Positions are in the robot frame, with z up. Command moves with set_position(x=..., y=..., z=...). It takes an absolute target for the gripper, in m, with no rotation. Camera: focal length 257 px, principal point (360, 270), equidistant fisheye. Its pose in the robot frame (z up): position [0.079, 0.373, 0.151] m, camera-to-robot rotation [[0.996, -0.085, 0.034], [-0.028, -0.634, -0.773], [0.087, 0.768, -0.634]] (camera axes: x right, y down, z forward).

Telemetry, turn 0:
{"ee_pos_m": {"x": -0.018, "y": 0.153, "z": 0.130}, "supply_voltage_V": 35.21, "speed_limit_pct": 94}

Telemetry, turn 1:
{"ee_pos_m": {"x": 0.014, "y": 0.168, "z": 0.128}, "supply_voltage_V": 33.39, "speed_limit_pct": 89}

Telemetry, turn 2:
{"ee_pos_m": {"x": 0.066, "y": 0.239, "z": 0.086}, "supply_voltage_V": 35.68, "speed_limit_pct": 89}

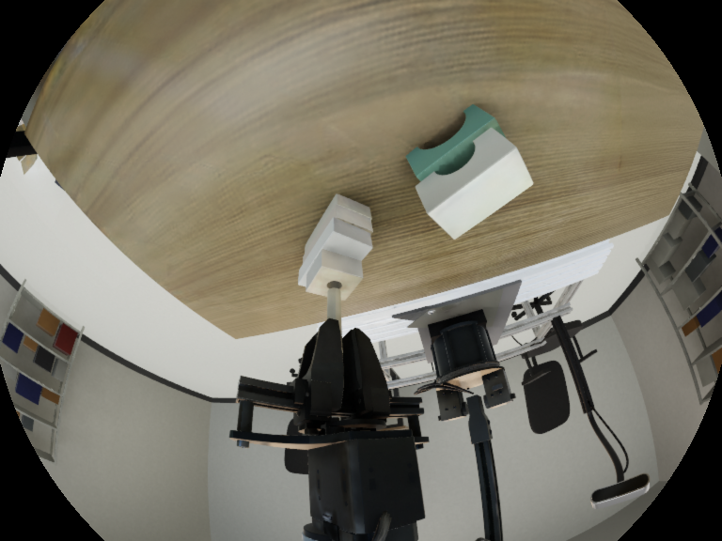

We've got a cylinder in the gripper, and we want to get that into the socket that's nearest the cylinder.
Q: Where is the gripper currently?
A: {"x": 0.066, "y": 0.239, "z": 0.086}

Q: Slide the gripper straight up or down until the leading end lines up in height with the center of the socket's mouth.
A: set_position(x=0.066, y=0.239, z=0.082)

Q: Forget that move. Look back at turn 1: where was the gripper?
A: {"x": 0.014, "y": 0.168, "z": 0.128}

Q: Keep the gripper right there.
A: set_position(x=0.066, y=0.239, z=0.086)
